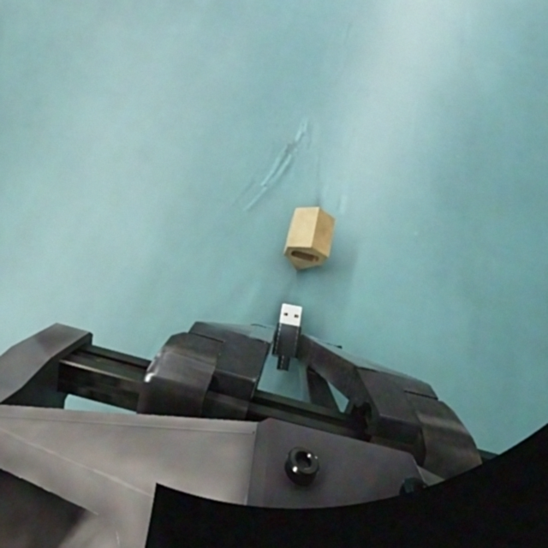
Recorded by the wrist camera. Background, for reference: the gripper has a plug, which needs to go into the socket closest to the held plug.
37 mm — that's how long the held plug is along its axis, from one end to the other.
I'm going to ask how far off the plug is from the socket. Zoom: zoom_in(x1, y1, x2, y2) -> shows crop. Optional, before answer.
zoom_in(200, 200, 390, 390)
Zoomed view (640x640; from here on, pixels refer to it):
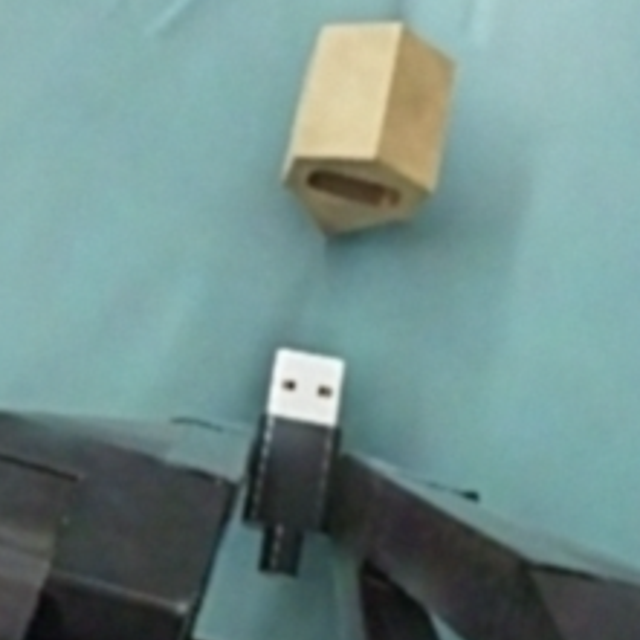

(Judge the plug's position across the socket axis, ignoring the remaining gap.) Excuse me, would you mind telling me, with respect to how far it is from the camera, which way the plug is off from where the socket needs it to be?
Too far from the camera

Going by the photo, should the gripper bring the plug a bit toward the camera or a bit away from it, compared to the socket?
A bit toward the camera, 6 mm.

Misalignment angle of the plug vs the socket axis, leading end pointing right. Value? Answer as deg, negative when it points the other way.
-3

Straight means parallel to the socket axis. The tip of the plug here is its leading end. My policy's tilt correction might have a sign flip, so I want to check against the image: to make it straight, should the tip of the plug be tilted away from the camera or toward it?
The tip should be tilted toward the camera.

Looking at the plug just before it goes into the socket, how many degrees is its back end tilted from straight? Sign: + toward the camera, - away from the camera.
+9°

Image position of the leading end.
(310, 360)

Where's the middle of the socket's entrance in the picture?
(354, 189)

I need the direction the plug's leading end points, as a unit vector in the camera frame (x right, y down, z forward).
[0.17, -0.86, 0.48]

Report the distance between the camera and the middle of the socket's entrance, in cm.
17.8 cm

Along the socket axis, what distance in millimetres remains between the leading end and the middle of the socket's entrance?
31 mm

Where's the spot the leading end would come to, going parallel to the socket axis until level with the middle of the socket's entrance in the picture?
(344, 200)
